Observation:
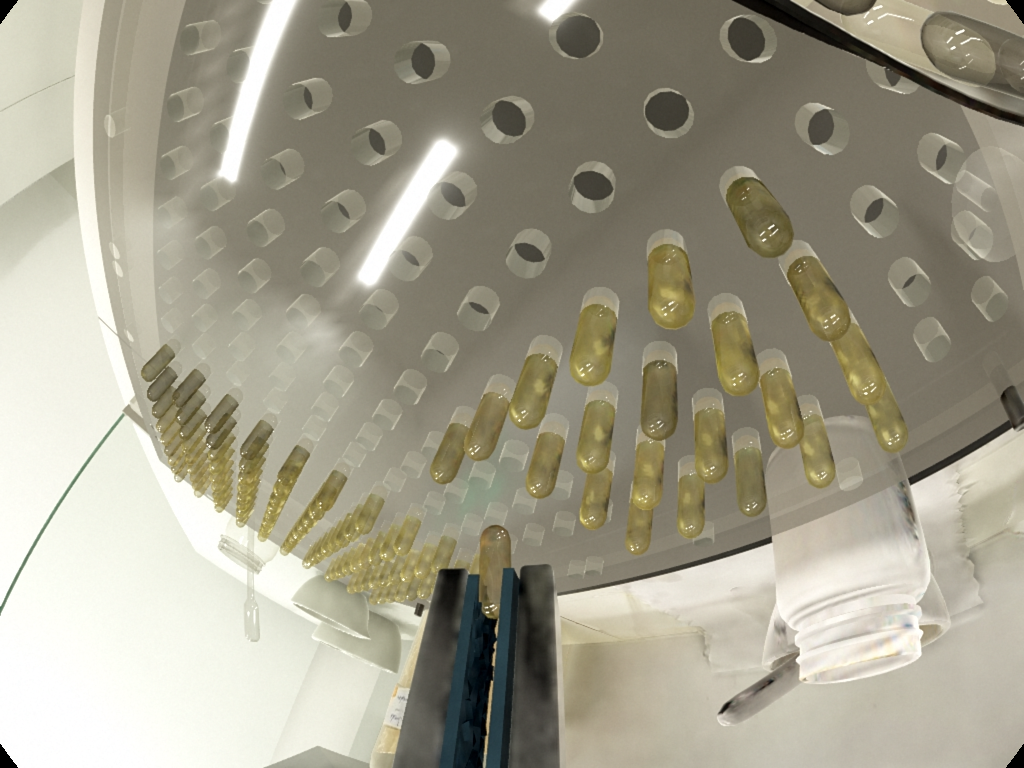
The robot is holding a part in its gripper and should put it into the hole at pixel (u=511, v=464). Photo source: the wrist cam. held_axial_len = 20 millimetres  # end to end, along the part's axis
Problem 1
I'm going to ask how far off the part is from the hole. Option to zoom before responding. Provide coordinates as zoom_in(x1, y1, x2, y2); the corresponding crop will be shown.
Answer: zoom_in(290, 380, 630, 720)
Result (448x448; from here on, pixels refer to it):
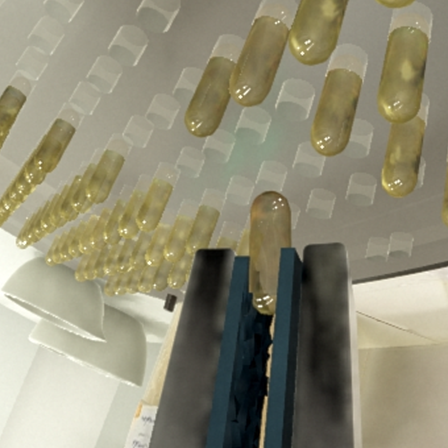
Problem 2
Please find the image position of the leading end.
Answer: (270, 192)
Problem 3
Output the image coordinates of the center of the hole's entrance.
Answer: (291, 111)
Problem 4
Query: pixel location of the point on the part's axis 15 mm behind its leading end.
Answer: (270, 284)
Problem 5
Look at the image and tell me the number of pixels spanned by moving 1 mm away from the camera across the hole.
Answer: 2.9
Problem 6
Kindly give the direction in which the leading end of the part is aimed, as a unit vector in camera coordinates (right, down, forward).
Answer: [-0.02, -0.71, 0.71]
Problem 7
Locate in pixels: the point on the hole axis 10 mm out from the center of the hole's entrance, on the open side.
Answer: (277, 156)
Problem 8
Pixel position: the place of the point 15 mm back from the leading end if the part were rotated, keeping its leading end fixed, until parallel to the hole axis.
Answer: (242, 281)
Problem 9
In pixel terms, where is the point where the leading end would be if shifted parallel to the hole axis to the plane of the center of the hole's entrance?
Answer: (303, 88)
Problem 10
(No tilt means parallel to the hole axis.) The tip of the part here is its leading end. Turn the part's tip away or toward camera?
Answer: toward
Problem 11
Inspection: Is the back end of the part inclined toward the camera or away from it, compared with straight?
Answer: The back end is inclined 3° toward the camera.
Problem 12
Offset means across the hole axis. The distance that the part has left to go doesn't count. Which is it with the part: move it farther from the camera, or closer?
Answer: Move it farther from the camera, 8.4 mm.
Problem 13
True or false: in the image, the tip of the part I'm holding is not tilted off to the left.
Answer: False
